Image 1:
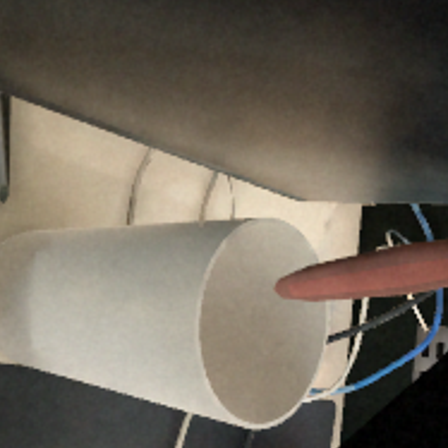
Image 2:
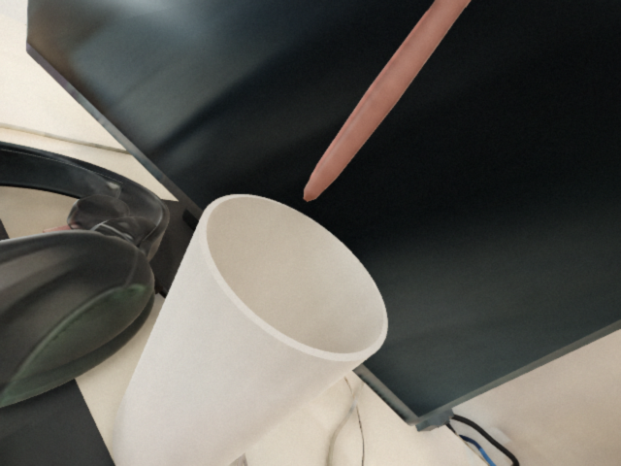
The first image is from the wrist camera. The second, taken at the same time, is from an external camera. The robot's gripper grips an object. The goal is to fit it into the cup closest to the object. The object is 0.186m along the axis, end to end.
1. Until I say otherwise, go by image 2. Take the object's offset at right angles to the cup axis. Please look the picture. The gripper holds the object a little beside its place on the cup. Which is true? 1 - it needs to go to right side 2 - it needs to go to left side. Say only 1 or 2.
1
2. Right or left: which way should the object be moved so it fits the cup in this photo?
right
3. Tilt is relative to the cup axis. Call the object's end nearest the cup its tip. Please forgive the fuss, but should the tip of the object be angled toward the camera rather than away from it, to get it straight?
No
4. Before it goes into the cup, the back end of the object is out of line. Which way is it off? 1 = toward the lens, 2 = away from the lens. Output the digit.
2
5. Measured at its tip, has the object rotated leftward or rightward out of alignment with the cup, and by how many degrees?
Leftward, 2°
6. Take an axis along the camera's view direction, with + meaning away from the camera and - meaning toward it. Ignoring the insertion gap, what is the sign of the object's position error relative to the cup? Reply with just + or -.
+
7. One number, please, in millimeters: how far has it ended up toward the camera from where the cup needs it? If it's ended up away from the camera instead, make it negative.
-14.9 mm
